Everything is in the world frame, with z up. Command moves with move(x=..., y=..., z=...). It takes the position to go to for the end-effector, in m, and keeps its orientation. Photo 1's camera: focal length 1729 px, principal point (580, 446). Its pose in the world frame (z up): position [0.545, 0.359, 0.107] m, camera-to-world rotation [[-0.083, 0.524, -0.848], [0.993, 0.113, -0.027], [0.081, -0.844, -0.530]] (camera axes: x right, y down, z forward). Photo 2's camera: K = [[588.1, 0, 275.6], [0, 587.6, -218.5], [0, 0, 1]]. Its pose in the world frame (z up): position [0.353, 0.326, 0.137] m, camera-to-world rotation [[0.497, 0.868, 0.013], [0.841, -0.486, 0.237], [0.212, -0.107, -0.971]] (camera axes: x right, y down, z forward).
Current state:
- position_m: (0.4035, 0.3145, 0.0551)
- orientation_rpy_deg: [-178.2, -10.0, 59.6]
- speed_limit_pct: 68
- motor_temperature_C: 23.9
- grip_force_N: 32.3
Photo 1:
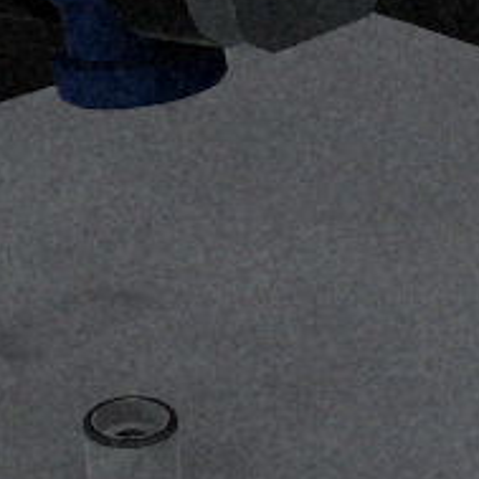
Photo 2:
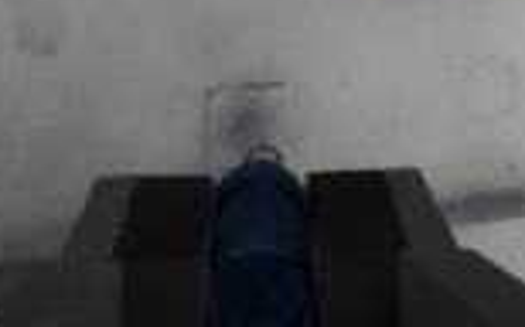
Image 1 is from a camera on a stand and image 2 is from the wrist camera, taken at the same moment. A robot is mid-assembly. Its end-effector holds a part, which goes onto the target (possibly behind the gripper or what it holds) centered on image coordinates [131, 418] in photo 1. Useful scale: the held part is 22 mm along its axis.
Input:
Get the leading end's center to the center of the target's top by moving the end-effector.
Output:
move(x=0.4143, y=0.3151, z=0.0279)
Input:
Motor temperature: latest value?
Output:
23.9 C
